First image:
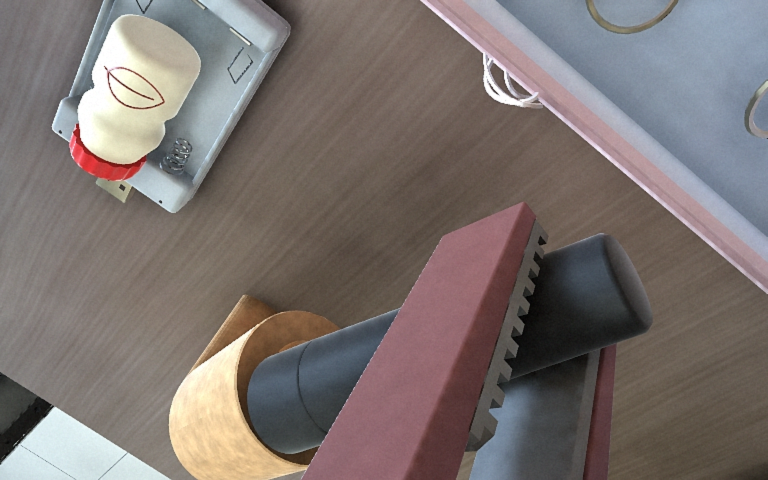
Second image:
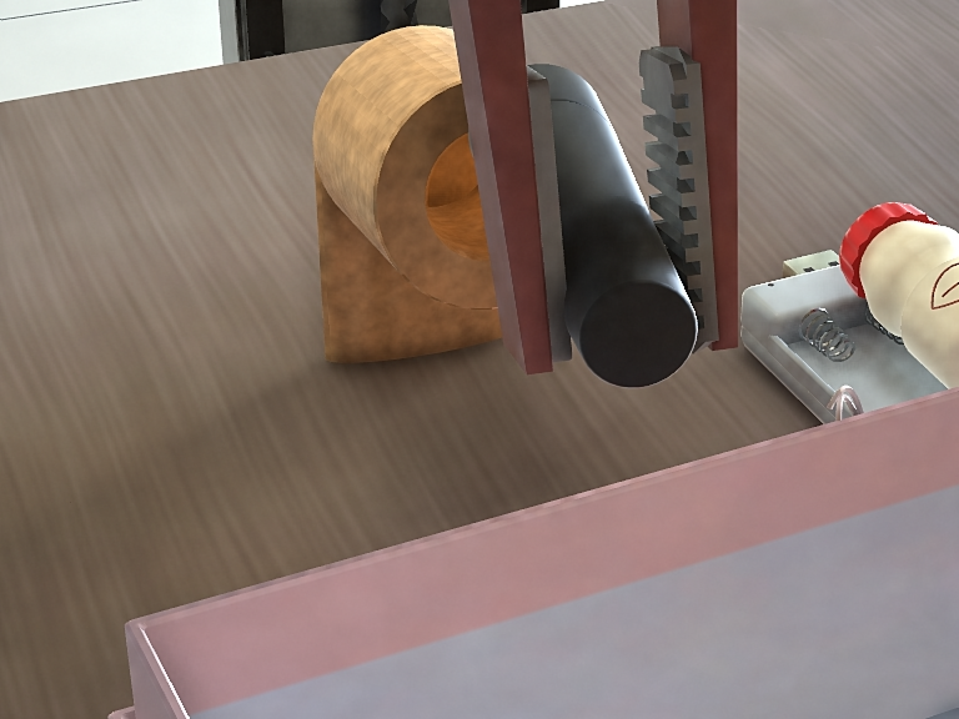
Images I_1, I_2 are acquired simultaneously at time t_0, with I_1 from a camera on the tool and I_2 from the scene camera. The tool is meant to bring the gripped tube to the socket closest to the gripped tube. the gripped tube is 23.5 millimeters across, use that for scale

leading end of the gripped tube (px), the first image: (285, 402)
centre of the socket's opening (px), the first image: (308, 383)
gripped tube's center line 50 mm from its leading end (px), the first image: (453, 342)
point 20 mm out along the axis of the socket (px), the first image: (349, 363)
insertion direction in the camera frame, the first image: [-0.61, 0.43, 0.66]
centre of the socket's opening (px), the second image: (491, 194)
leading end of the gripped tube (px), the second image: (535, 127)
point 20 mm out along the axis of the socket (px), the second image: (526, 223)
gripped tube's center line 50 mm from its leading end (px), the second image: (592, 241)
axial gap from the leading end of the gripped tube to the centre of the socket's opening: 9.1 mm
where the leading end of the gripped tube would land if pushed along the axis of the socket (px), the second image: (519, 116)
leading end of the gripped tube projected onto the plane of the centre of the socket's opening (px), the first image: (267, 410)
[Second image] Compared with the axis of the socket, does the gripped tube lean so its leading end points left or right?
right
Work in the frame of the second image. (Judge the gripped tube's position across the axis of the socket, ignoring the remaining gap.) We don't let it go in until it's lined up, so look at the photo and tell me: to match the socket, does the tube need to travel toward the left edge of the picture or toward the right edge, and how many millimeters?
Toward the left edge, 5.1 mm
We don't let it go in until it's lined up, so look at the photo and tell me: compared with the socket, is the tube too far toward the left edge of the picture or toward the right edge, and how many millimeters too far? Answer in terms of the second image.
Toward the right edge, 5.1 mm
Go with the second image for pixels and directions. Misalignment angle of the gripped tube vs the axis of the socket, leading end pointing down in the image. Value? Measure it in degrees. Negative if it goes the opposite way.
-7
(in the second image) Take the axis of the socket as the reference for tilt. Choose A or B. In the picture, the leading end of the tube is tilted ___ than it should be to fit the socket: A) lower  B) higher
B
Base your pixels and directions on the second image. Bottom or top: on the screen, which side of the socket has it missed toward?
top
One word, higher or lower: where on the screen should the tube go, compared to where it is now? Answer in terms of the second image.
lower
